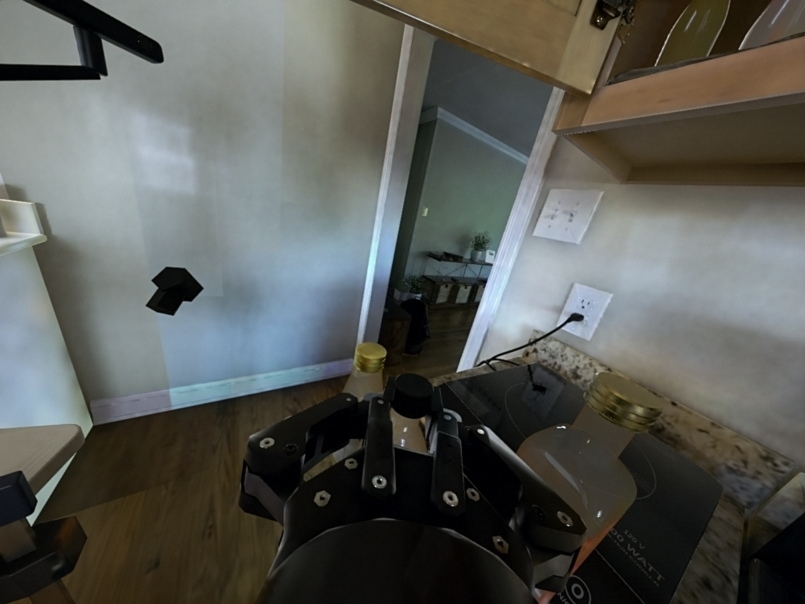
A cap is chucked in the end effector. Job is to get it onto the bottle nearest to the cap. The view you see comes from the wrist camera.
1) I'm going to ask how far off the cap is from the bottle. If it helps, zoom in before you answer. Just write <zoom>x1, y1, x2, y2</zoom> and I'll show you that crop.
<zoom>350, 350, 450, 450</zoom>
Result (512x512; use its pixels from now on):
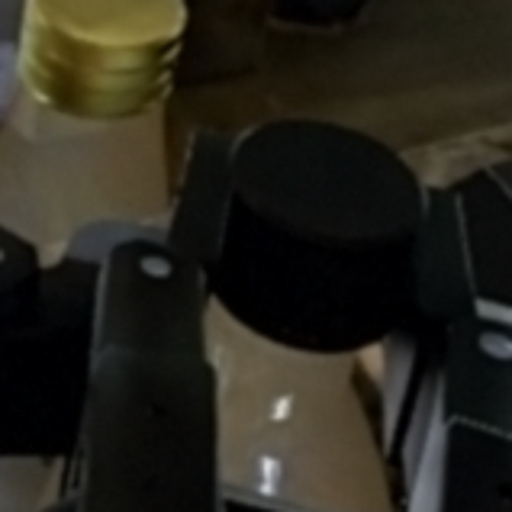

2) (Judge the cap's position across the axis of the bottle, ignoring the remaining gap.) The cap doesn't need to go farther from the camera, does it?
Yes, it does.

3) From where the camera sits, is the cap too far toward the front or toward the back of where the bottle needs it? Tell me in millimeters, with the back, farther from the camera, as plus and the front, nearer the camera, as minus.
-3.5 mm

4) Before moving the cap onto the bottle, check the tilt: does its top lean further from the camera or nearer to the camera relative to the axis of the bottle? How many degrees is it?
further, 5 deg

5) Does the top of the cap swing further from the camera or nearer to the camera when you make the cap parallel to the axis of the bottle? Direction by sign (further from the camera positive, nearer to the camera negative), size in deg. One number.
-5

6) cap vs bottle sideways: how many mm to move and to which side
1.7 mm, left

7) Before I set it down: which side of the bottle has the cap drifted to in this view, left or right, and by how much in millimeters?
Right, 1.7 millimeters

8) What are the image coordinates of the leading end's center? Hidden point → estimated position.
x=302, y=279

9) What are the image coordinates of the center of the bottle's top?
x=290, y=283

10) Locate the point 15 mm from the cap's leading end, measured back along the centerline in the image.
x=324, y=193

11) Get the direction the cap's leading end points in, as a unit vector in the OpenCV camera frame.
[-0.20, 0.95, 0.25]

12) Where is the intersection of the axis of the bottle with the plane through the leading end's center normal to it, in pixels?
x=296, y=259

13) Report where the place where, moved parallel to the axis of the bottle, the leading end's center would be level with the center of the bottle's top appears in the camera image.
x=296, y=303

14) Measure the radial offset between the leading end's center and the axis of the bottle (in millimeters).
3.9 mm
